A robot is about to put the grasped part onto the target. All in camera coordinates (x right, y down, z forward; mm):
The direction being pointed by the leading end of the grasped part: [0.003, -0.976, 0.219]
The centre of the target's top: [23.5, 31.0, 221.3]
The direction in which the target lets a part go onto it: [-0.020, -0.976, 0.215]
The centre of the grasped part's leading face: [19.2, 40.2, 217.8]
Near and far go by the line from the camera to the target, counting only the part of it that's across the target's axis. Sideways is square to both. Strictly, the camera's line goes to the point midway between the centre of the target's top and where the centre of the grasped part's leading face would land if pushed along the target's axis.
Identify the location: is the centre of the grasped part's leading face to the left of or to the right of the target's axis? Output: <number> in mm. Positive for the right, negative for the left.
-4.3
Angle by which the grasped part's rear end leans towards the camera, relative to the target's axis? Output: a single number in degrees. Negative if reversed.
0
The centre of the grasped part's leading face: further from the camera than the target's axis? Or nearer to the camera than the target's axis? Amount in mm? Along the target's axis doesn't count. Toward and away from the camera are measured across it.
nearer, 1.9 mm
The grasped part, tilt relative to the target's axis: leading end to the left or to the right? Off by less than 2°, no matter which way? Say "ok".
ok
